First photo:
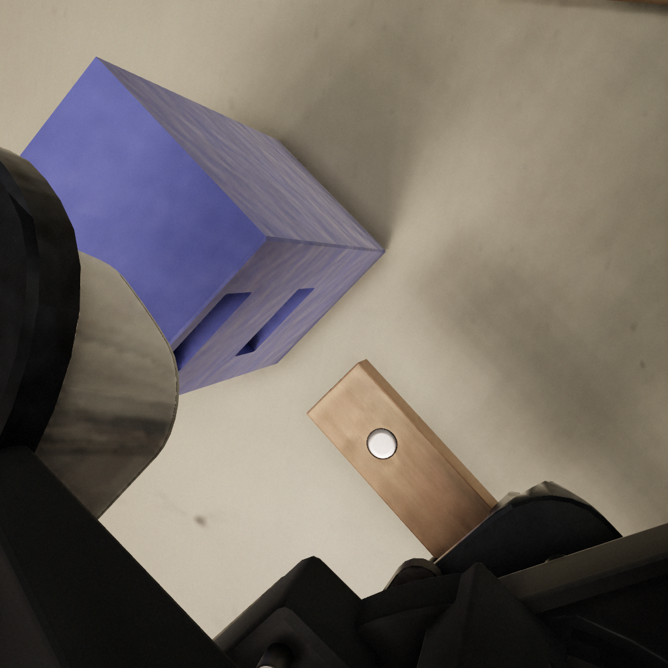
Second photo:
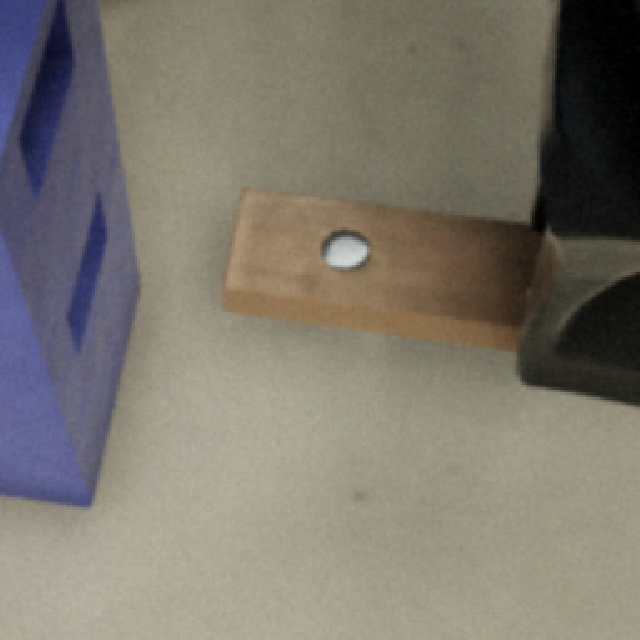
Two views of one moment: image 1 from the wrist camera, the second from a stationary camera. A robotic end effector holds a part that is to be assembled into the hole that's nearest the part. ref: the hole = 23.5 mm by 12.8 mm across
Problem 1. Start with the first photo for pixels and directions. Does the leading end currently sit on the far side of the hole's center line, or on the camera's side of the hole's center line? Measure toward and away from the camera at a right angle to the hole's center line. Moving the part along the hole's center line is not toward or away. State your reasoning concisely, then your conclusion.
The first photo: leading end at [336, 385], hole at [275, 321]
The second photo: leading end at [232, 249], hole at [88, 275]
Let g be the gap along the axis, d the offset away from the first photo's camera, and s the offset to the right in the first photo
s ≈ 0.2 mm
In the first photo it looks 20.5 mm out along the axis: 0.98 g + 0.2 d = 20.5
In the second photo it looks -6.6 mm across the axis (down is positive): 0.75 d - 0.66 s = -6.6
Solving: g = 22.7 mm, d = -8.6 mm
So: Camera's side
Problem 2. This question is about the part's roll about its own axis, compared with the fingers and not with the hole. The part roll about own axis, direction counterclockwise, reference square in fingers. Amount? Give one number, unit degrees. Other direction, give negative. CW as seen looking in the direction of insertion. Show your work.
Across its leading end, its midline runs from [310, 410] to [362, 360]
Square in the fingers, that would run from [310, 411] to [362, 359]
So it's rolled about 1° counterclockwise
So: 1
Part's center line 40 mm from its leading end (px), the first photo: [455, 516]
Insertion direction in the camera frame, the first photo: [-0.68, -0.72, 0.14]
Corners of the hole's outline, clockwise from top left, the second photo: [99, 190], [108, 236], [78, 359], [67, 318]
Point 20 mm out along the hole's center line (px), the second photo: [213, 291]
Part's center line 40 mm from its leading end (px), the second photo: [500, 283]
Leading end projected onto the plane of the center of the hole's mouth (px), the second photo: [86, 231]
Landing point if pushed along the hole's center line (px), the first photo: [271, 315]
